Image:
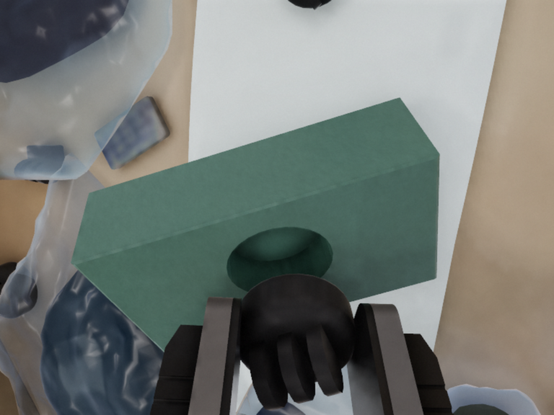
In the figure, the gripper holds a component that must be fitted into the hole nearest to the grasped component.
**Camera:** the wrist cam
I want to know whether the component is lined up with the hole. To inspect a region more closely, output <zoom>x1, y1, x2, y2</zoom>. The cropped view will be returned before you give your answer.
<zoom>140, 85, 470, 415</zoom>
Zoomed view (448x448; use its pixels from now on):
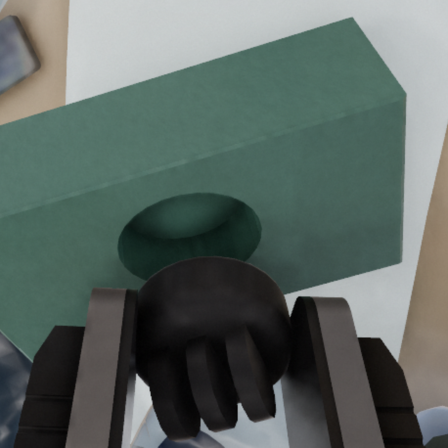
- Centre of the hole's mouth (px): [190, 243]
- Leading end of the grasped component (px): [209, 313]
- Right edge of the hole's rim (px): [261, 228]
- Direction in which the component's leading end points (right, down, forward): [0.00, -0.52, 0.86]
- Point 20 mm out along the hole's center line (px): [208, 338]
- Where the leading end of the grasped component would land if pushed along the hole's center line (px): [196, 246]
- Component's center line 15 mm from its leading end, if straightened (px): [226, 398]

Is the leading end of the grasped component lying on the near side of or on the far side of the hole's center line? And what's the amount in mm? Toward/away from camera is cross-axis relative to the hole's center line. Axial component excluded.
1 mm to the far side

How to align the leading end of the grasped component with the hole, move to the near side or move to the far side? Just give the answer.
Near side

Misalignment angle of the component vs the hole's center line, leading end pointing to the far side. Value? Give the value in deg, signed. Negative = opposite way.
+14.1

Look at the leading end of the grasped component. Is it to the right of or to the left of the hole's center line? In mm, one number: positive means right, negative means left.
+1

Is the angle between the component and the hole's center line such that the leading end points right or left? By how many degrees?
6.3° right

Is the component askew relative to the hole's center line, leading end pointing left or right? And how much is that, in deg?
6.3° right

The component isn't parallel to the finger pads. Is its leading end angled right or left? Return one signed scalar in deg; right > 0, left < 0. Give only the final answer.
+0.1
